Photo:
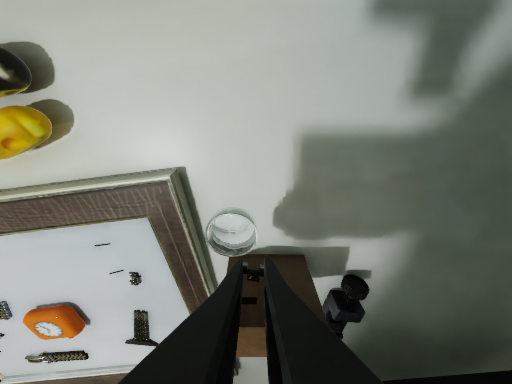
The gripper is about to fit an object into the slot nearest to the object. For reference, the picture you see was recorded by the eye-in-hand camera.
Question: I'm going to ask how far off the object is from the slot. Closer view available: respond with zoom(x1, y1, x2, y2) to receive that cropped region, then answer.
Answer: zoom(190, 230, 290, 330)
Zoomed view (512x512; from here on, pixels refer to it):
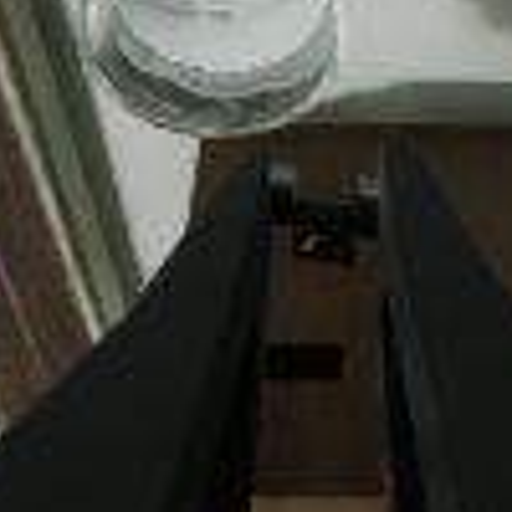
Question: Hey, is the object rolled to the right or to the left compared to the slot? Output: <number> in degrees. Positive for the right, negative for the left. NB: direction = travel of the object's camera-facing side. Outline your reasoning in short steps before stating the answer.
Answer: Across its leading end, its midline runs from [294, 254] to [354, 263]
Matched to the slot, that would run from [294, 258] to [354, 258]
So it's rolled about 10° to the left
Final answer: -10
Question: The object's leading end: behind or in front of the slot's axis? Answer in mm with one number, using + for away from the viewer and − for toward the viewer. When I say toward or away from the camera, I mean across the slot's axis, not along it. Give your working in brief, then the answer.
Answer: Leading end at [324, 258], slot at [283, 361]
Gap along the axis ≈ 19.6 mm
Pushed straight in, it lands at [322, 374]
Its miss has a component of 13.3 px toward the viewer
Scale that way ≈ 7.6 px/mm
Offset = 13.3 / 7.6 = 1.8 mm
Final answer: -1.8
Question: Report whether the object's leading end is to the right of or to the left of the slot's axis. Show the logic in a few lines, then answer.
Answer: Leading end at [324, 258], slot at [283, 361]
Gap along the axis ≈ 19.6 mm
Pushed straight in, it lands at [322, 374]
Its miss has a component of 39.2 px to the right
Scale that way ≈ 8.1 px/mm
Offset = 39.2 / 8.1 = 4.8 mm
Final answer: Right
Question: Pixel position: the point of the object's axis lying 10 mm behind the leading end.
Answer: [324, 192]
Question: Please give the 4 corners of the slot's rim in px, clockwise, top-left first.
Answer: [223, 343], [344, 344], [345, 380], [219, 379]
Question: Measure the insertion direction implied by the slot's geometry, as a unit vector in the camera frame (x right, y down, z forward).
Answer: [-0.02, 0.91, 0.41]
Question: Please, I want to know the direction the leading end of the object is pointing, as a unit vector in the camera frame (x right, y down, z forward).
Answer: [-0.01, 0.92, 0.40]
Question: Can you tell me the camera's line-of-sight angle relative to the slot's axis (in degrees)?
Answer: 36
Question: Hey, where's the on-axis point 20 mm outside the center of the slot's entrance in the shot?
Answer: [282, 244]
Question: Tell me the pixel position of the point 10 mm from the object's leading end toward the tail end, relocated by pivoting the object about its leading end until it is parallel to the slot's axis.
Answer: [325, 193]
